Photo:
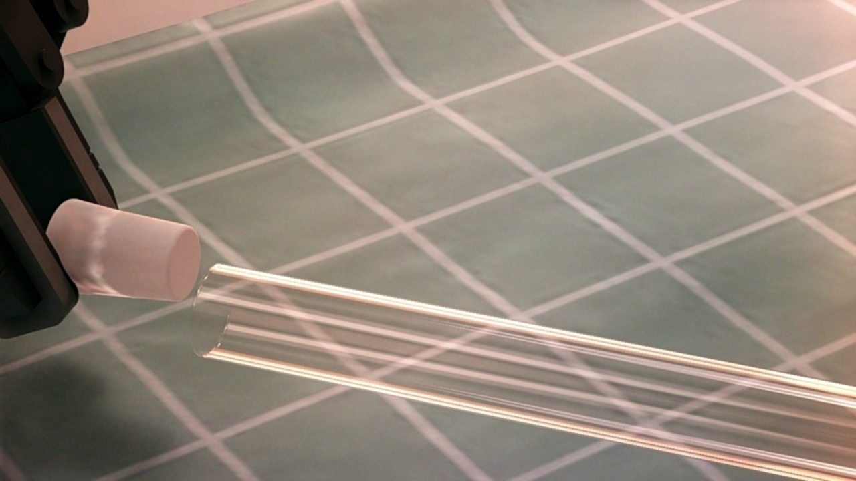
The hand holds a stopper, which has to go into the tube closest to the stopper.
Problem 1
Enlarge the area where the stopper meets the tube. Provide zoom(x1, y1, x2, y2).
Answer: zoom(0, 110, 310, 420)
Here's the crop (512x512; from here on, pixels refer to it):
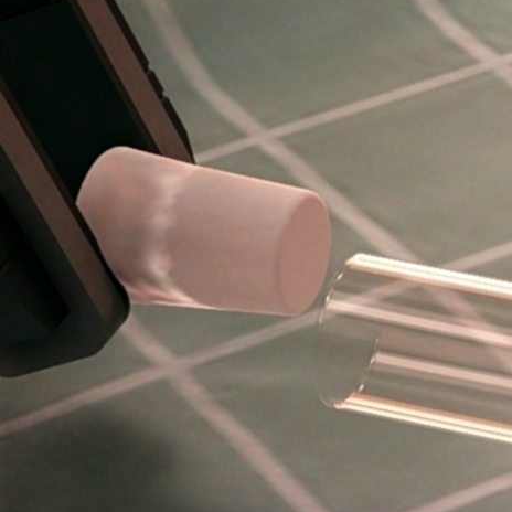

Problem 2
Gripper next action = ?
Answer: Swing the stopper's rear end 2° toward the top of the picture, pivoting on its leading end. Shift the stopper 8.2 mm toward the bottom of the picture and 1.0 mm away from the viewer. Then slide it straight in.

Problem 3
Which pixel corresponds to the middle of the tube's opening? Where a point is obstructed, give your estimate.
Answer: [346, 329]

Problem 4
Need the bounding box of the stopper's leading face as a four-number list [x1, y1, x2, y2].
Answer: [277, 190, 333, 317]

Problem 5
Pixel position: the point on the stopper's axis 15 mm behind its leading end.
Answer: [198, 237]

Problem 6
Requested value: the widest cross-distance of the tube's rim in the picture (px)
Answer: 145

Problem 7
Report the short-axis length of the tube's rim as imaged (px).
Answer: 57

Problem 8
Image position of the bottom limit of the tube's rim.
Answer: [332, 401]

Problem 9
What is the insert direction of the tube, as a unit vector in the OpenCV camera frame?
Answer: [0.93, 0.17, -0.32]

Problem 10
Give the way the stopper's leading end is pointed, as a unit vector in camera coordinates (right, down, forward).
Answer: [0.93, 0.14, -0.33]

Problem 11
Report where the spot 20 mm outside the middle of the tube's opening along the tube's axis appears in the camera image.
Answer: [202, 300]

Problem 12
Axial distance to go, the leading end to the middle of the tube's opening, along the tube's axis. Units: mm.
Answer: 7.0 mm

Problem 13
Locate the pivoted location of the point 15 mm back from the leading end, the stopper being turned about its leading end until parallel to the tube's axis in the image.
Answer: [198, 233]

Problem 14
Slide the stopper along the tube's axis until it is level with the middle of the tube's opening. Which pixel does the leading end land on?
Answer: [356, 263]

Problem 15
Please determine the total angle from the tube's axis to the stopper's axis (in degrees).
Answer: 2
